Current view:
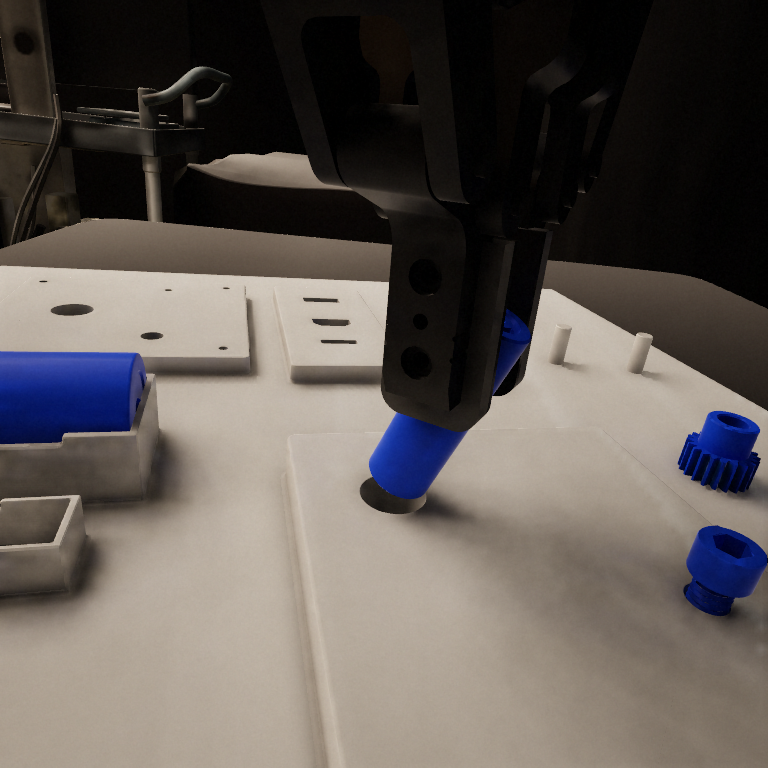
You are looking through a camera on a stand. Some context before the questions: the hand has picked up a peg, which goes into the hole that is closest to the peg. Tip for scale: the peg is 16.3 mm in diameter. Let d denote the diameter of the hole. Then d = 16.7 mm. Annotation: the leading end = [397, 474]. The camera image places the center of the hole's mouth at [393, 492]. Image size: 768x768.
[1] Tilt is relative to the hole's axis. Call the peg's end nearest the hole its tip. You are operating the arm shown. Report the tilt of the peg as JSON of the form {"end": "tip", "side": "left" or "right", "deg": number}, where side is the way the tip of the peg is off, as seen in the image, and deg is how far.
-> {"end": "tip", "side": "left", "deg": 19}
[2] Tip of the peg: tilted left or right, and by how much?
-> Left by 19°
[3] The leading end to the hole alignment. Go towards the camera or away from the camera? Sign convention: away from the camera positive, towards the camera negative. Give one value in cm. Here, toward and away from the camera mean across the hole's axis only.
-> 0.0
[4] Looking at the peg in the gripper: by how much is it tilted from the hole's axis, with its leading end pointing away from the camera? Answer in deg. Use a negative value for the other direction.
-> 9
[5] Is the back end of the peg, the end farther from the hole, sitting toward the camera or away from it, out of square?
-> Toward the camera
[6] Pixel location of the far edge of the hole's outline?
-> [395, 474]
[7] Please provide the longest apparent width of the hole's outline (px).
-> 66 px
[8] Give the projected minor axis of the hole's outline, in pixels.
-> 38 px
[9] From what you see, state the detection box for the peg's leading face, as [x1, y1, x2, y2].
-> [368, 450, 427, 500]
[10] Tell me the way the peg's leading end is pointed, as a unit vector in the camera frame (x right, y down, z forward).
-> [-0.41, 0.75, 0.53]
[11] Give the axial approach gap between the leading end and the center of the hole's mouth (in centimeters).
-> 0.6 cm
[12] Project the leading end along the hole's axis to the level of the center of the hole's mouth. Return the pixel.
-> [395, 493]
